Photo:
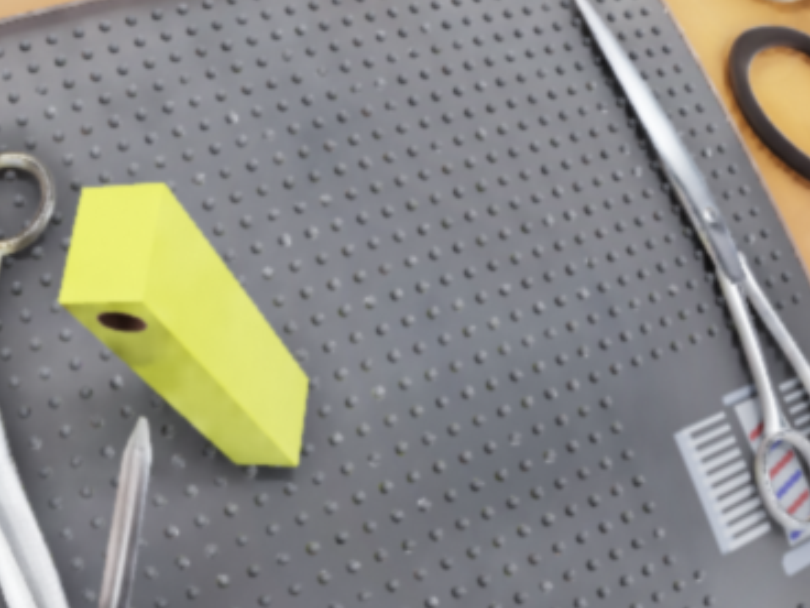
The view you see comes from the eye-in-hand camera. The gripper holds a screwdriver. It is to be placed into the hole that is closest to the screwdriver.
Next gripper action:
Tilt the screwdriver's back end 8° to the far side, pivoting on its leading end. Shift the screwdriver 6.6 mm left. Then push it straight in.
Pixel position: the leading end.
(143, 418)
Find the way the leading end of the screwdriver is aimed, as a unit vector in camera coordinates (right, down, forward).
[0.13, -0.90, 0.42]
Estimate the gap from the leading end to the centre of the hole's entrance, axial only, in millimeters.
16.8
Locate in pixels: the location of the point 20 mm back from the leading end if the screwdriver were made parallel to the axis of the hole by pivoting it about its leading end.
(124, 531)
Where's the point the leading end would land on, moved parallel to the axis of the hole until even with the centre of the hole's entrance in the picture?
(158, 329)
